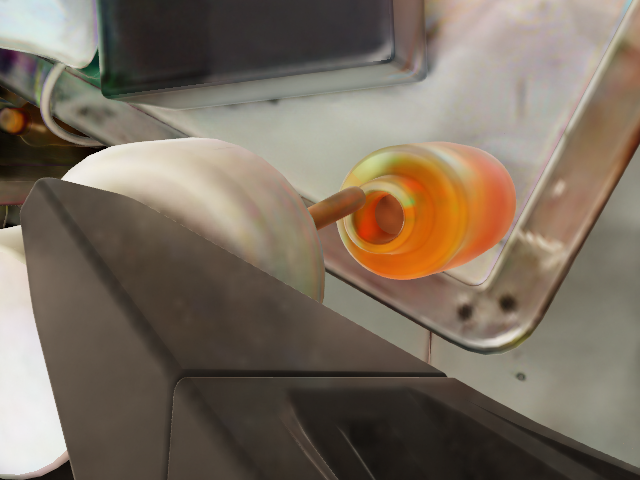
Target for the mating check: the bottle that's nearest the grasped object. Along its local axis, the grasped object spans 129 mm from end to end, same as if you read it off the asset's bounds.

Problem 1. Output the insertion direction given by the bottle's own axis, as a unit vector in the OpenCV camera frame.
[0.41, -0.09, 0.91]

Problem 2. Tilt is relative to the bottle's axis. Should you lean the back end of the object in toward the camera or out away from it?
away

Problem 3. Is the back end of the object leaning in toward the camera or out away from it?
toward

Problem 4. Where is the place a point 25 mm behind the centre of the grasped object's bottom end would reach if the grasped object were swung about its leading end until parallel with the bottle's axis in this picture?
(316, 202)

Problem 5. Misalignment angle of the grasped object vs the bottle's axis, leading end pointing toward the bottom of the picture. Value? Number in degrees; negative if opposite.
-5

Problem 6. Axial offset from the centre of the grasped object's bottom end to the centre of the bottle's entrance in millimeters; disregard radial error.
4.3 mm

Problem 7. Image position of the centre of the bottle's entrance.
(377, 217)

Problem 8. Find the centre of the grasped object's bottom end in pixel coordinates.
(354, 198)

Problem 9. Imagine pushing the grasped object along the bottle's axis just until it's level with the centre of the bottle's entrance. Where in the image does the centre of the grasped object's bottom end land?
(360, 197)

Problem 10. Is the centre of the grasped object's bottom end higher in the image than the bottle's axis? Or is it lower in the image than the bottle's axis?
Higher

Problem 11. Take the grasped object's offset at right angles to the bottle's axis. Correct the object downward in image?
Yes

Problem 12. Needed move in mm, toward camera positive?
4.2 mm

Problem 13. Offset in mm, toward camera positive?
-4.2 mm

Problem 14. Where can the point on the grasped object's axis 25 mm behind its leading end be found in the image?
(326, 210)
